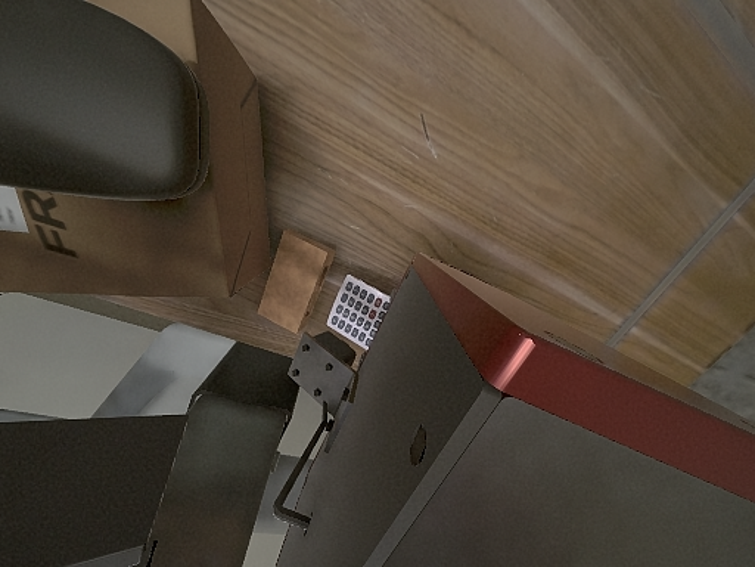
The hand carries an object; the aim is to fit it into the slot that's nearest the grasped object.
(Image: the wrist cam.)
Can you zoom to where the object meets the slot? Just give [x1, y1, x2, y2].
[270, 230, 420, 380]
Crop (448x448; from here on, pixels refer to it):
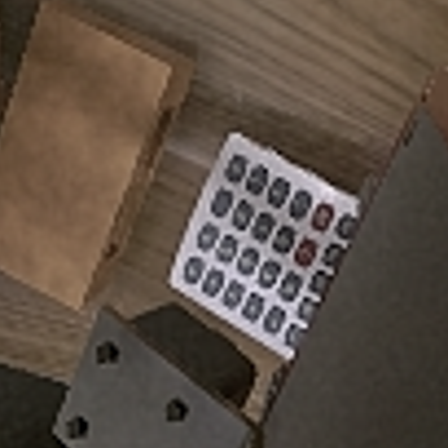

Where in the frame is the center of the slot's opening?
(139, 184)

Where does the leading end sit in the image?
(199, 206)

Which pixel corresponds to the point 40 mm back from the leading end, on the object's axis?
(305, 269)

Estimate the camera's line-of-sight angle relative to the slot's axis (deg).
73°

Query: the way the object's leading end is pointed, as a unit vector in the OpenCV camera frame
[-0.86, -0.46, 0.24]

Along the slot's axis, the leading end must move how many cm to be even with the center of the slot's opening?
2.04 cm

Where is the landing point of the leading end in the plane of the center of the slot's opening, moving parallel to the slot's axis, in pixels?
(143, 177)

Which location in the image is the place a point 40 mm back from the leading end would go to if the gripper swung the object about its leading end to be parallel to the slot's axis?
(311, 263)

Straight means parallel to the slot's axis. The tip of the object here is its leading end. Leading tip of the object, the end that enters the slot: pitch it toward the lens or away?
Toward the lens

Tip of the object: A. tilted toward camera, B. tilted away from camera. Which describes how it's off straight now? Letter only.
B

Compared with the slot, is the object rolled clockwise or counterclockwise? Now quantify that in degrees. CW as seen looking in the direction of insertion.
Clockwise, 1°

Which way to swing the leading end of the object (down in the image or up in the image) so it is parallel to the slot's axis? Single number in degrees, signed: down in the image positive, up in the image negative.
3
